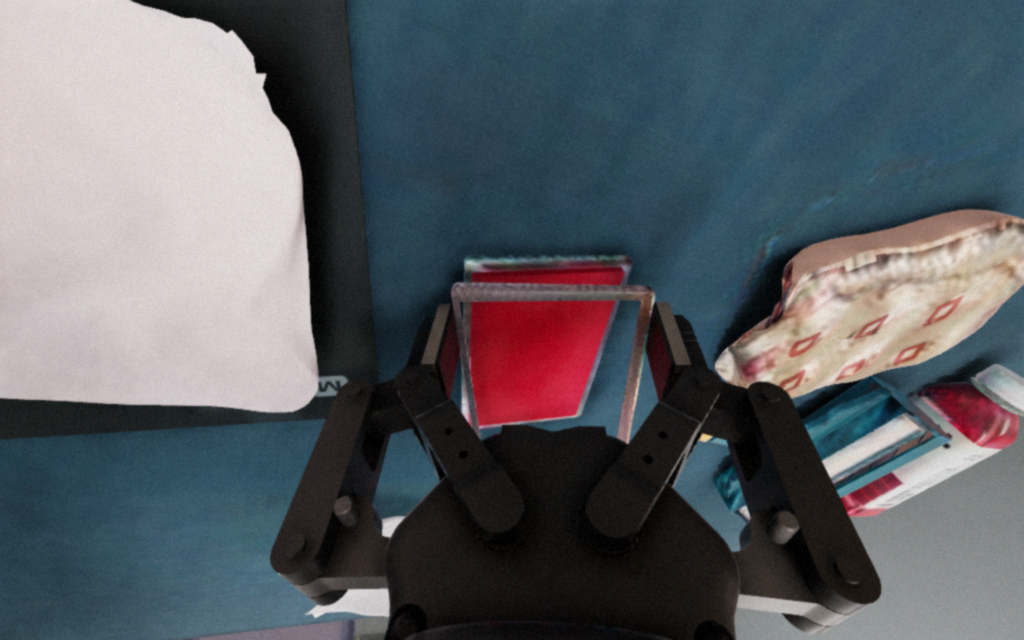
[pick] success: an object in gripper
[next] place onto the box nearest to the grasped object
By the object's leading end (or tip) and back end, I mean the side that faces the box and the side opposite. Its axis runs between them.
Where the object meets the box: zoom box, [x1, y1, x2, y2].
[420, 170, 740, 490]
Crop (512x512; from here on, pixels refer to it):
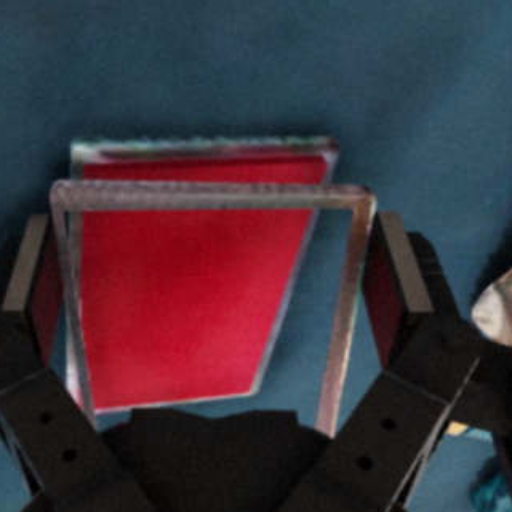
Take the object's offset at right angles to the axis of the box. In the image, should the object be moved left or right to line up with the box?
Left
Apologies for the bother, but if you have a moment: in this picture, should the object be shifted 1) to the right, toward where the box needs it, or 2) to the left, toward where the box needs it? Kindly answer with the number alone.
2
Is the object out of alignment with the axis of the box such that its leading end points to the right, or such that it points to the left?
Right
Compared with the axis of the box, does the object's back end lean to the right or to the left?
Left
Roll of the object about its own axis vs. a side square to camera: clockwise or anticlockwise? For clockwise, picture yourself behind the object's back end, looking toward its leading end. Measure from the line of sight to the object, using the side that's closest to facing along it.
Clockwise
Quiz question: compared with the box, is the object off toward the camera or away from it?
Toward it
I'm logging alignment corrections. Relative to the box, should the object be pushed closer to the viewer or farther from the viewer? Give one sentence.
It should be pushed farther from the viewer.
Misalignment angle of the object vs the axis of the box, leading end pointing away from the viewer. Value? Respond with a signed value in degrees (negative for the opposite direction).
10.2
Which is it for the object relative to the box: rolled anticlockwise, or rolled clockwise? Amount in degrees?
Anticlockwise, 7.7°
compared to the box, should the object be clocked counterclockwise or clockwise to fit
clockwise
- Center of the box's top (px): (184, 304)
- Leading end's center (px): (209, 361)
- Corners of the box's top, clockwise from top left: (84, 170), (329, 161), (251, 393), (74, 413)
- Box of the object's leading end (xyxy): [50, 176, 379, 489]
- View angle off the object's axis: 46.2°
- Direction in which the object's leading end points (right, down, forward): [0.05, -0.58, 0.81]
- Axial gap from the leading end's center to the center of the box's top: 27.6 mm
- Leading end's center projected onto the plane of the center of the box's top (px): (187, 296)
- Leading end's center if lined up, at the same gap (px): (206, 369)
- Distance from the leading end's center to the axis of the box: 3.7 mm
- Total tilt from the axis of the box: 16.0°
